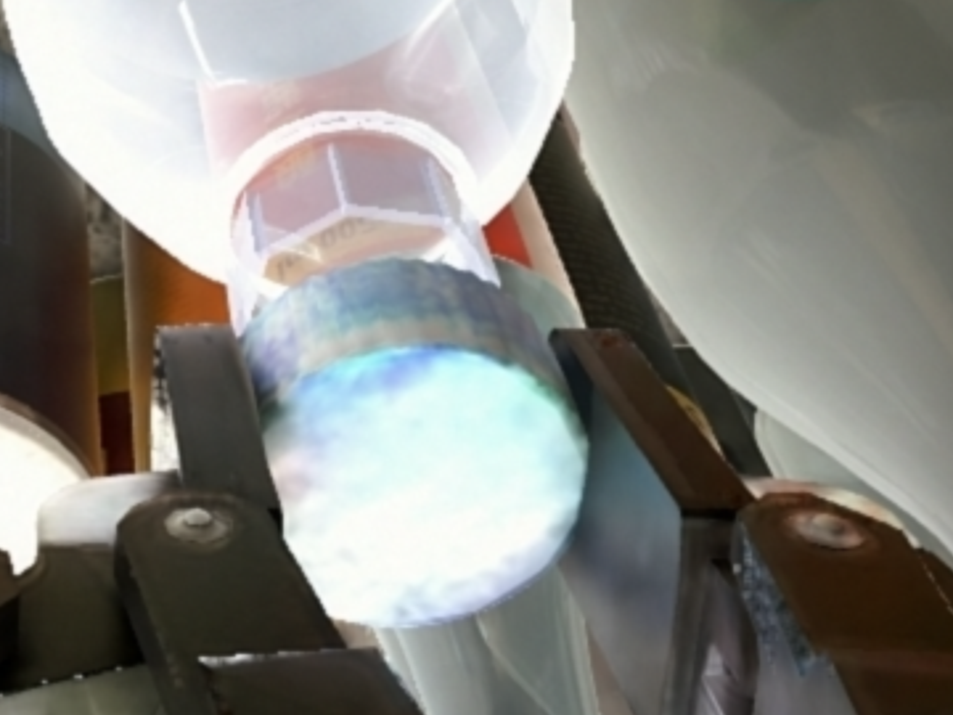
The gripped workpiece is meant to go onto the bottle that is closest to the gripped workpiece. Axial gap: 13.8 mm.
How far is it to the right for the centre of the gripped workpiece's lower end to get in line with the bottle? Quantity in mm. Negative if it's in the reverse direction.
+0.3
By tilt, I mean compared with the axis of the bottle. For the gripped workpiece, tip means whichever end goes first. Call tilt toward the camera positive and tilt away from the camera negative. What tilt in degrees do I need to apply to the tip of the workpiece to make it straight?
+7°
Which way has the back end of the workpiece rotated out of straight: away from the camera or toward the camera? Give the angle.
Toward the camera, 7°
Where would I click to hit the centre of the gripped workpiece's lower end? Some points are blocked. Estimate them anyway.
(384, 400)
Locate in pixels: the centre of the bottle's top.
(365, 307)
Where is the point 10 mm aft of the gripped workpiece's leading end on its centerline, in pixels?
(402, 466)
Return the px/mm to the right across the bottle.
9.7
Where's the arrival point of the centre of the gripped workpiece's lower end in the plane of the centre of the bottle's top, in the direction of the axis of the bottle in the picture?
(362, 307)
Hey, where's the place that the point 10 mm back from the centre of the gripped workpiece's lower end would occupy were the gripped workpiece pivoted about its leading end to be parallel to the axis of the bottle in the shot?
(402, 476)
